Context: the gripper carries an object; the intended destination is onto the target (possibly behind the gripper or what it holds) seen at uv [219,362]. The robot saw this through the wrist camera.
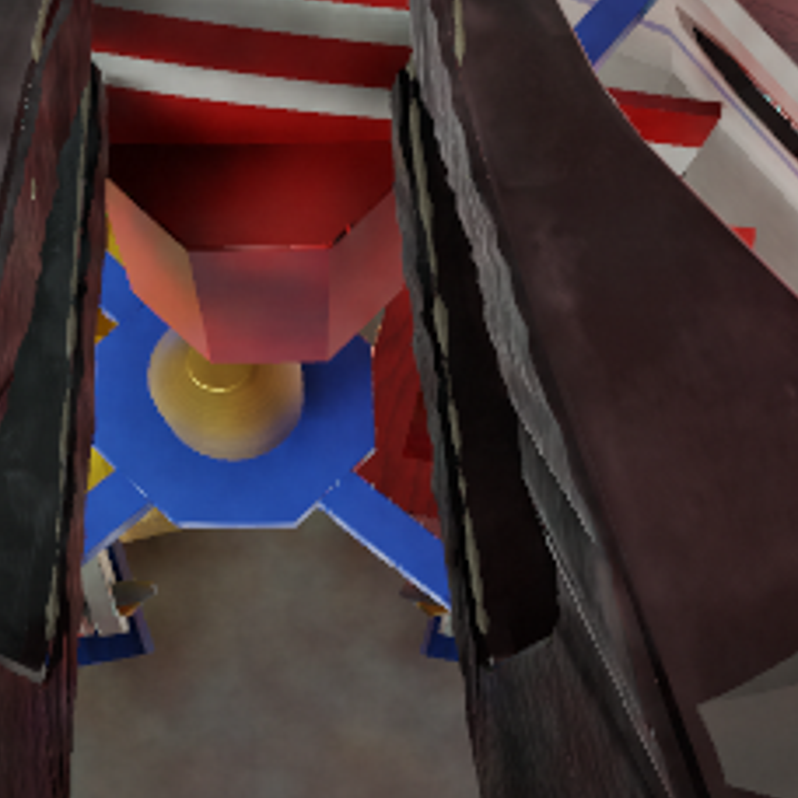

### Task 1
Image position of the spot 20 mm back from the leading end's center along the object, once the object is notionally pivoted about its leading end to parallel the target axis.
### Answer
(260, 188)
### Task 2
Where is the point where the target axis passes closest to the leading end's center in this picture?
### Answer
(209, 333)
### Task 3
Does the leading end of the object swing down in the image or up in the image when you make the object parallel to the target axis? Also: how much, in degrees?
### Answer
6° up
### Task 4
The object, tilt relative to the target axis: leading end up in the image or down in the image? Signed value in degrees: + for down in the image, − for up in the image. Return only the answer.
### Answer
6
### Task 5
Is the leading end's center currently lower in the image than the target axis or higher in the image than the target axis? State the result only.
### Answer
higher
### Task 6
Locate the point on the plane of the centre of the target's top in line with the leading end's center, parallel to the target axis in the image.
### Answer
(272, 282)
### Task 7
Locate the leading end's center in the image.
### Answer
(267, 246)
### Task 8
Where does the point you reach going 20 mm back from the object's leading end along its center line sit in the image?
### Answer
(261, 166)
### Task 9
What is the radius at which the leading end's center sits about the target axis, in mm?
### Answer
11.0
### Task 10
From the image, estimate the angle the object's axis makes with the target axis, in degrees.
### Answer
6
